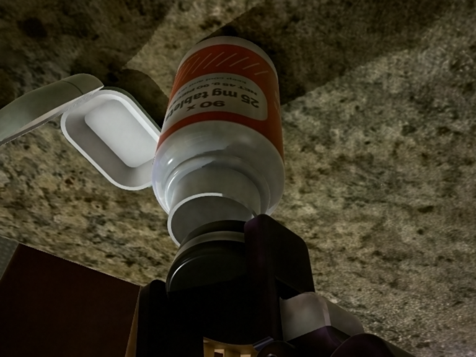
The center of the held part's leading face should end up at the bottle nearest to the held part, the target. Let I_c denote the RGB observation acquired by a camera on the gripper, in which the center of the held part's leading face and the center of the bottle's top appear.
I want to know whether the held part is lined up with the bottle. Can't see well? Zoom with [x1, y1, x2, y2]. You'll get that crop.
[130, 120, 360, 350]
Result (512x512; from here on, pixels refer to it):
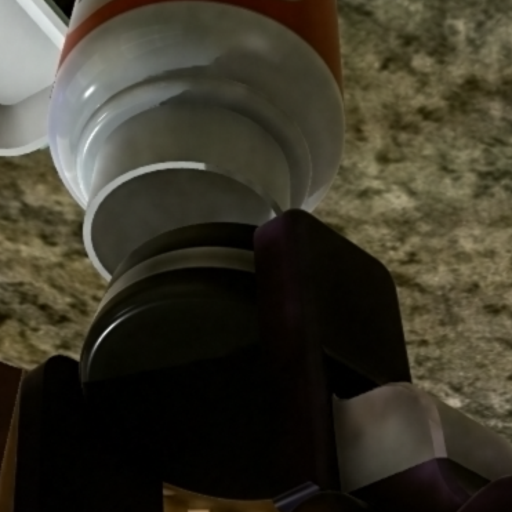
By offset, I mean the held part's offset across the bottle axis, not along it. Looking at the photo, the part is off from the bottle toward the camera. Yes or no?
No
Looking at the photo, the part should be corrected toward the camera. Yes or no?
Yes
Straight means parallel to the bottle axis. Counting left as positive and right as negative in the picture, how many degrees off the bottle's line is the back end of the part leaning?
8°
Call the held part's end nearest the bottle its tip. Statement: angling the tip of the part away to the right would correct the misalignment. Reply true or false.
false
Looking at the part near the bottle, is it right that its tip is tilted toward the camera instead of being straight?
No
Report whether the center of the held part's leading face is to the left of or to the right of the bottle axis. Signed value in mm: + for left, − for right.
-8.6
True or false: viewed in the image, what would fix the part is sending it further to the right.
False
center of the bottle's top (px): (187, 240)
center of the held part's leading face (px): (239, 331)
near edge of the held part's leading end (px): (251, 221)
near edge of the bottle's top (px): (190, 161)
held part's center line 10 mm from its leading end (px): (227, 381)
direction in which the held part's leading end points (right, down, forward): [0.17, -0.53, 0.83]
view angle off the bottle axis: 45 deg
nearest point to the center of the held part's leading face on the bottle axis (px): (180, 314)
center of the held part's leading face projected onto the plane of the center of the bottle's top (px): (242, 257)
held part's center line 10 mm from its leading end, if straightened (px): (237, 388)
